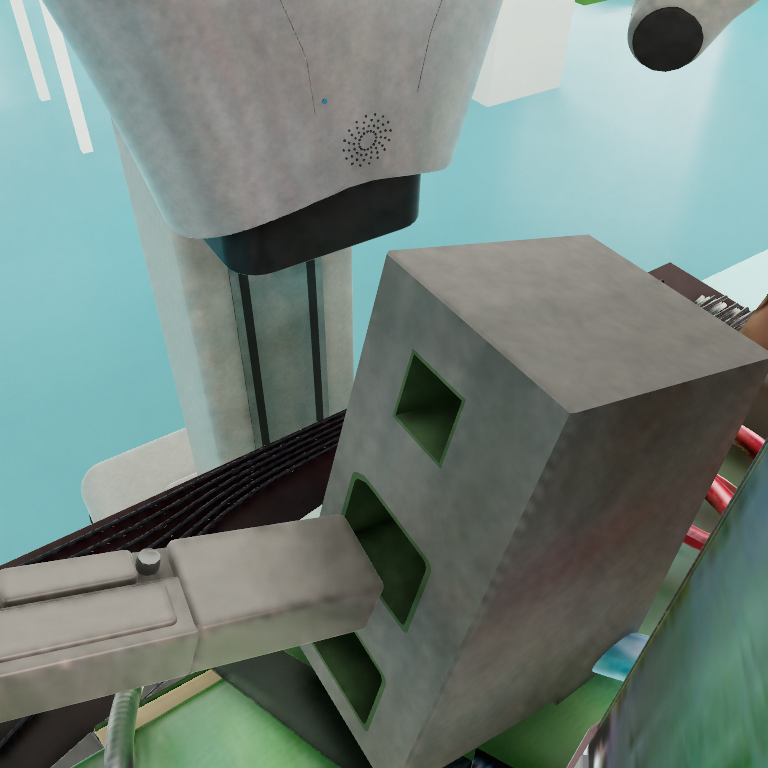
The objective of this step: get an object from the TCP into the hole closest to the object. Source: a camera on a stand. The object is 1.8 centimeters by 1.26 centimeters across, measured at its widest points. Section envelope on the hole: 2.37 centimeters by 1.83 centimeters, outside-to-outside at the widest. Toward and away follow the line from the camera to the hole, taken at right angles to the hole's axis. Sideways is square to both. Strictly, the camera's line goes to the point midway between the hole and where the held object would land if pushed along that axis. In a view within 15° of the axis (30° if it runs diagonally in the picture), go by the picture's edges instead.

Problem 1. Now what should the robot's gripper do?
Tilt the object's back end 8° toward the bottom of the picture, pivoting on its leading end. Move the object 2.1 mm toward the top of the picture. Then push it straight in.
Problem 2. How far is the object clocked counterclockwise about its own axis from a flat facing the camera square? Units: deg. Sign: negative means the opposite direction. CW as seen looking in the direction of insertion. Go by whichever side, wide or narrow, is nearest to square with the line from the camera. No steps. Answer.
36
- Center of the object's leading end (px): (356,569)
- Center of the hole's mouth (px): (380,548)
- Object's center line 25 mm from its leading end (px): (223,596)
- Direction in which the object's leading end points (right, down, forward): [0.84, -0.04, 0.54]
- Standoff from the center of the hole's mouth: 7.1 mm
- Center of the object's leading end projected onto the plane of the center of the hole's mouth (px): (387,557)
